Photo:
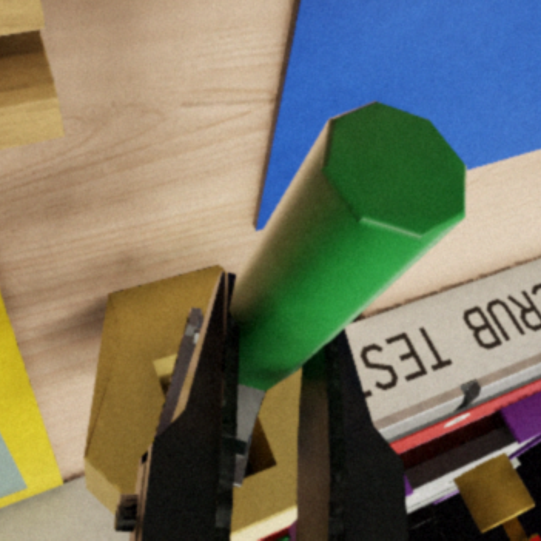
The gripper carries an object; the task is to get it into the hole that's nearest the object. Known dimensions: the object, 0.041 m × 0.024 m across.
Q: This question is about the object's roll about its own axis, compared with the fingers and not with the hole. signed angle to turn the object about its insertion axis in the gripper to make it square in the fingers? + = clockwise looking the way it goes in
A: -9.9°

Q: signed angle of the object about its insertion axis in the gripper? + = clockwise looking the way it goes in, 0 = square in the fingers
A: +9.9°

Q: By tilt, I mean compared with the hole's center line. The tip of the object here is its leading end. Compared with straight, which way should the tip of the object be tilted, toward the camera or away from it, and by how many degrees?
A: Toward the camera, 4.5°

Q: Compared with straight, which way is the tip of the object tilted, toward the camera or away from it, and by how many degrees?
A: Away from the camera, 4.5°

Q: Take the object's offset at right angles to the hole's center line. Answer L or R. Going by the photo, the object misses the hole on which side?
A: L

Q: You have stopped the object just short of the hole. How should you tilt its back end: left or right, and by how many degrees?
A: Left, 6.8°

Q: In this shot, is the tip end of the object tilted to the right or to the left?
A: It's tilted to the left.

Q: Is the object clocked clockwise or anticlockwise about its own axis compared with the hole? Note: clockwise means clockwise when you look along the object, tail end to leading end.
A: Clockwise

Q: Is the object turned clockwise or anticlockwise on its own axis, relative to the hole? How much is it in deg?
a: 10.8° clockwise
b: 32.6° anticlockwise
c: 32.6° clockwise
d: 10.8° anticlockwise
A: c

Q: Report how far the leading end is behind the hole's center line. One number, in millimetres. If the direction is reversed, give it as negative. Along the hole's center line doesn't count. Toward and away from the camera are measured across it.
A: -6.4

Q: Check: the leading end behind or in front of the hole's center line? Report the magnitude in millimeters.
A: In front, 6.4 mm
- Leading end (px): (212, 394)
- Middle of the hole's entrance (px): (213, 411)
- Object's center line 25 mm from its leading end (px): (234, 367)
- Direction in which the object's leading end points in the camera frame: [-0.29, 0.52, 0.80]
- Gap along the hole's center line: 28.7 mm
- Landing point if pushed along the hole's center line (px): (200, 430)
